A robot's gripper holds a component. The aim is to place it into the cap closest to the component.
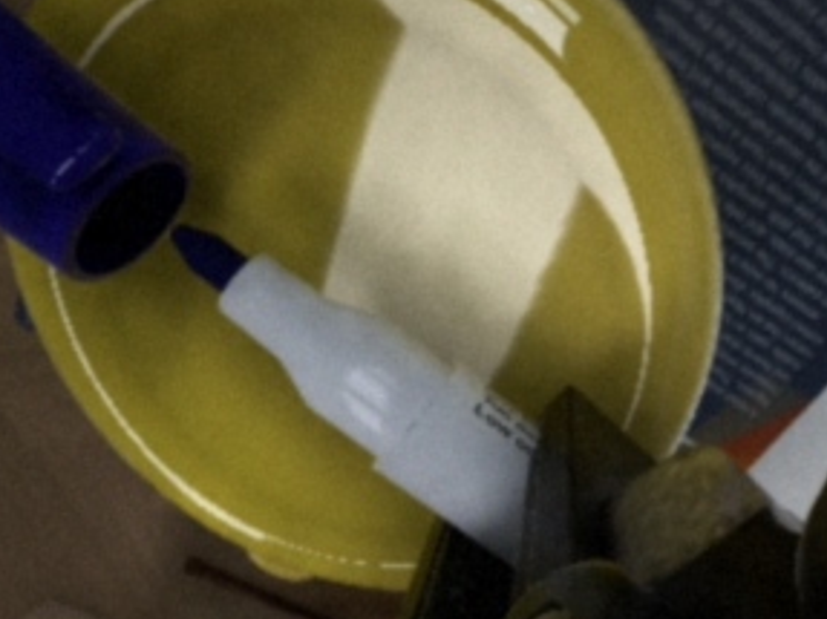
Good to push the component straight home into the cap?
Yes. It's lined up and straight, so guide it straight in.
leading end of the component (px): (172, 228)
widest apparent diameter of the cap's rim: 142 px
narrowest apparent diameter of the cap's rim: 67 px
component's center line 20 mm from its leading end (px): (349, 363)
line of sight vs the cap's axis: 69 degrees
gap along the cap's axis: 3 mm
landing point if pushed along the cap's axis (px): (144, 206)
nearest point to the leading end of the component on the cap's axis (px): (162, 240)
